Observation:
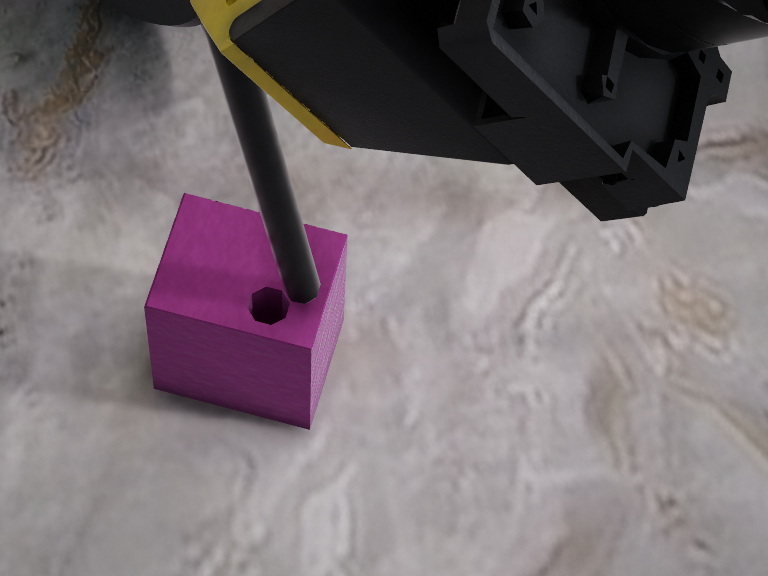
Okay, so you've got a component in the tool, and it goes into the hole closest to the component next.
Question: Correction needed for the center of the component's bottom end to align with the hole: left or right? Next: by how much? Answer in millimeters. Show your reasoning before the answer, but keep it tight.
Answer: Leading end at (303, 291), hole at (268, 305)
Gap along the axis ≈ 3.1 mm
Pushed straight in, it lands at (303, 297)
Its miss has a component of 34.8 px right
Scale that way ≈ 4.24 px/mm
Offset = 34.8 / 4.24 = 8.2 mm
So: 8.2 mm left
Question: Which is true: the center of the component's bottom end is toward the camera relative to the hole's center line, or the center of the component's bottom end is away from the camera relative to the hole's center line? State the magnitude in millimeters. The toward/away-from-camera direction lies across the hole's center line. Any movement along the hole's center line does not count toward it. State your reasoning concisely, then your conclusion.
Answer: Leading end at (303, 291), hole at (268, 305)
Gap along the axis ≈ 3.1 mm
Pushed straight in, it lands at (303, 297)
Its miss has a component of 8.5 px away from the camera
Scale that way ≈ 3.81 px/mm
Offset = 8.5 / 3.81 = 2.2 mm
So: 2.2 mm away
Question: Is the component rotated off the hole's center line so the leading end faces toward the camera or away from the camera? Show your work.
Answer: Leading end at (303, 291)
50 mm back along its center line: (271, 185)
If it were straight, that would be at (304, 190)
The difference has a component of 6.3 px away from the camera
At about 4.05 px/mm, that's 6.3 / 4.05 = 1.6 mm
Its tail end leans asin(1.6 / 50) = 2° that way, so its leading end points toward the camera
So: Toward
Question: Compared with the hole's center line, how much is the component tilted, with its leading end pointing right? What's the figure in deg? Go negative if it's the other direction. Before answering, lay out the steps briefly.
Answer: Leading end at (303, 291)
50 mm back along its center line: (271, 185)
If it were straight, that would be at (304, 190)
The difference has a component of 32.8 px left
At about 4.6 px/mm, that's 32.8 / 4.6 = 7.1 mm
Its tail end leans asin(7.1 / 50) = 8° that way, so its leading end points right
So: 8
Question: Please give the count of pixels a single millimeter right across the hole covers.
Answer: 4.2
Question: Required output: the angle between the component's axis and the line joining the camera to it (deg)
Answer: 29
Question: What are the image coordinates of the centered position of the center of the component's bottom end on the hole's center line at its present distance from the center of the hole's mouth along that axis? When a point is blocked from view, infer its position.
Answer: (268, 300)
